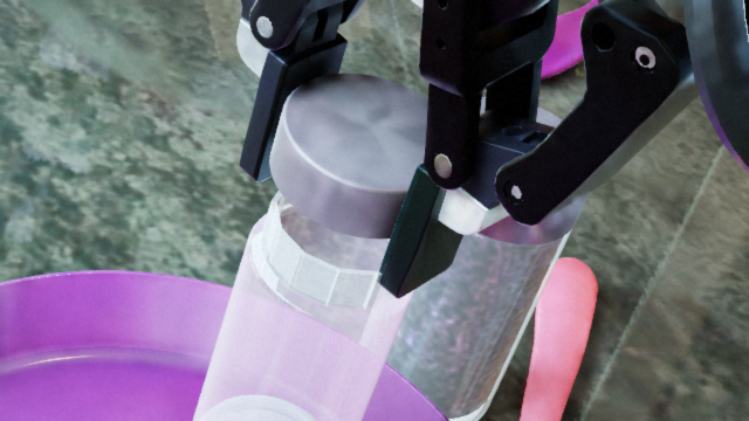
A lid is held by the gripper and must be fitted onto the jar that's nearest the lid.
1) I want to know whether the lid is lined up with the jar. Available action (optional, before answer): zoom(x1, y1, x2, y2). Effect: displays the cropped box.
zoom(170, 90, 460, 380)
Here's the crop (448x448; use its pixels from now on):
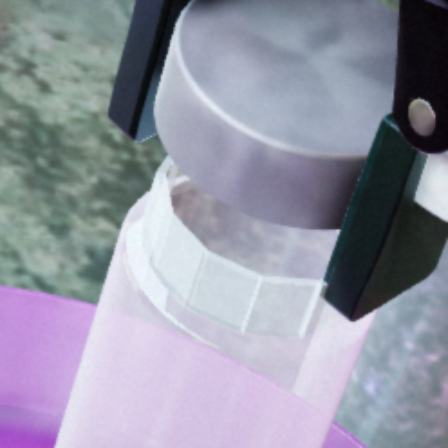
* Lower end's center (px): [289, 134]
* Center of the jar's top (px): [273, 201]
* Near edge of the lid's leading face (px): [259, 220]
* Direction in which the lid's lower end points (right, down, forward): [-0.24, 0.73, 0.64]
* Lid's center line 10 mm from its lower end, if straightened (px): [306, 85]
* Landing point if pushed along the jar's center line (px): [275, 174]
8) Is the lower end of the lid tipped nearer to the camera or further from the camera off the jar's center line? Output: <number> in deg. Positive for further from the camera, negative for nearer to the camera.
1
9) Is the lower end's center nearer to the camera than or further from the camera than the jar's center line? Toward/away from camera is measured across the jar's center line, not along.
Further
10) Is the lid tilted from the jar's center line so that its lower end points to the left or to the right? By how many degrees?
1 degree right
